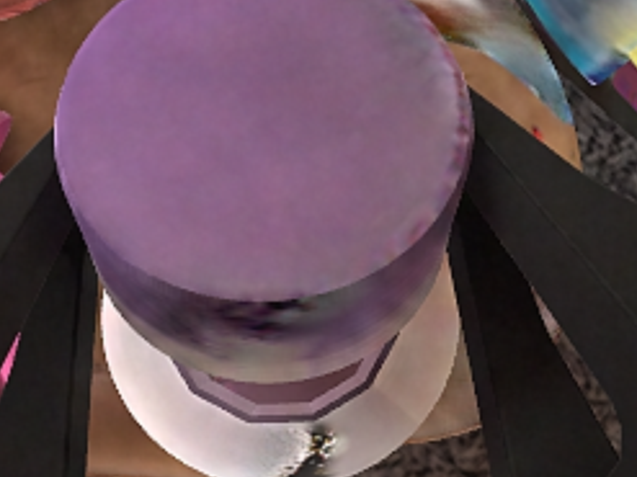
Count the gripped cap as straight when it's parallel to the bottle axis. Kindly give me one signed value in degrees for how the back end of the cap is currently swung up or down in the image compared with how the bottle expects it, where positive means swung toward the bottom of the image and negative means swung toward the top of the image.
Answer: -16°
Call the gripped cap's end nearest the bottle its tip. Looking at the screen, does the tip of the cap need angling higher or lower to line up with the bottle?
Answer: Higher
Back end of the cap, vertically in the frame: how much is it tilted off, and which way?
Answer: 16°, up
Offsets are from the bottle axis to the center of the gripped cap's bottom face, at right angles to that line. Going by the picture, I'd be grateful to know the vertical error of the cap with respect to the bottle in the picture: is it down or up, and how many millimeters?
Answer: Up, 12.0 mm
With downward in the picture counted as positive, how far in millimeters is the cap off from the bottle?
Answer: -12.0 mm
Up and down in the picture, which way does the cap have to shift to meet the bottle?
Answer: Down
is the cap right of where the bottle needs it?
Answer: no
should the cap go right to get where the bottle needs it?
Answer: yes
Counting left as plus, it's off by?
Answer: 0.8 mm
